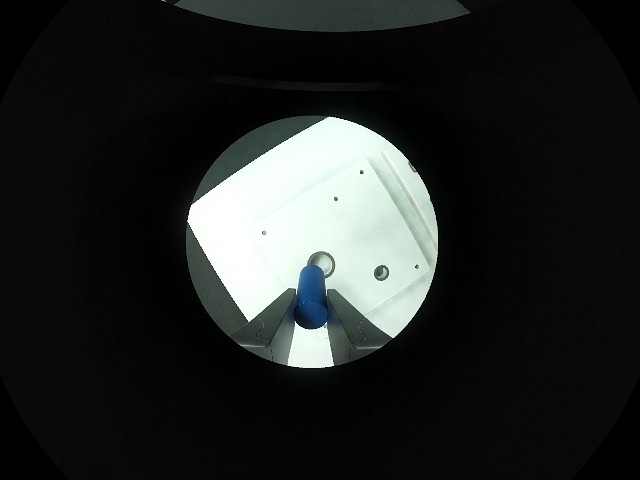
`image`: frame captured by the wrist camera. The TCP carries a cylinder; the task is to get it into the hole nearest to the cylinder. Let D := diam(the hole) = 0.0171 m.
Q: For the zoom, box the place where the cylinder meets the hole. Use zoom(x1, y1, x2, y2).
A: zoom(250, 230, 350, 330)
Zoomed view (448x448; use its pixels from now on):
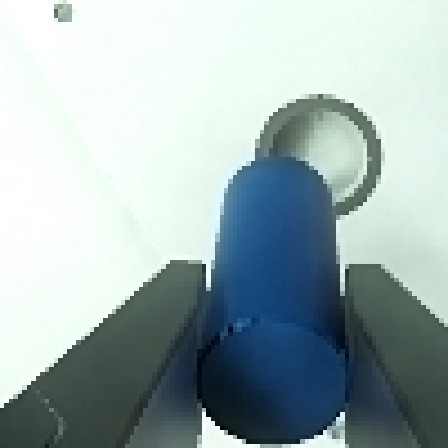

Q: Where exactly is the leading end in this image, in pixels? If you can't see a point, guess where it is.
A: (277, 206)

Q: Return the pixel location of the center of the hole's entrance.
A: (319, 158)

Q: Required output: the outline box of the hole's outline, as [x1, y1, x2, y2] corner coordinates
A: [269, 109, 368, 207]

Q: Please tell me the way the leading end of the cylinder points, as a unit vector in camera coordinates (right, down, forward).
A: [-0.02, -0.23, 0.97]

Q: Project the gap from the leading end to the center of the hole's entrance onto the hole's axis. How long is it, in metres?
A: Can't tell exactly from nearly end-on: roughly 0.0200 to 0.0400 m. A side view would help.

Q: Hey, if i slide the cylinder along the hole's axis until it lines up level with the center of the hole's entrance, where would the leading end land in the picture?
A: (279, 172)

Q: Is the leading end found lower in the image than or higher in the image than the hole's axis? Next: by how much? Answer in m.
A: 0.0023 m lower

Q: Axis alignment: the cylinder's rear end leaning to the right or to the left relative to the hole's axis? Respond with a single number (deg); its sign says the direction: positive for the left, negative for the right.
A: 0

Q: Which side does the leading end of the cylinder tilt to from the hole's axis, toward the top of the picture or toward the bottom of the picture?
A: up

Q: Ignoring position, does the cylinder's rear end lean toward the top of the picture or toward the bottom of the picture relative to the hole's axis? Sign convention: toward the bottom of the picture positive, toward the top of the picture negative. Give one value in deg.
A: +11

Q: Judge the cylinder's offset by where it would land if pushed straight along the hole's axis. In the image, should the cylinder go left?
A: No
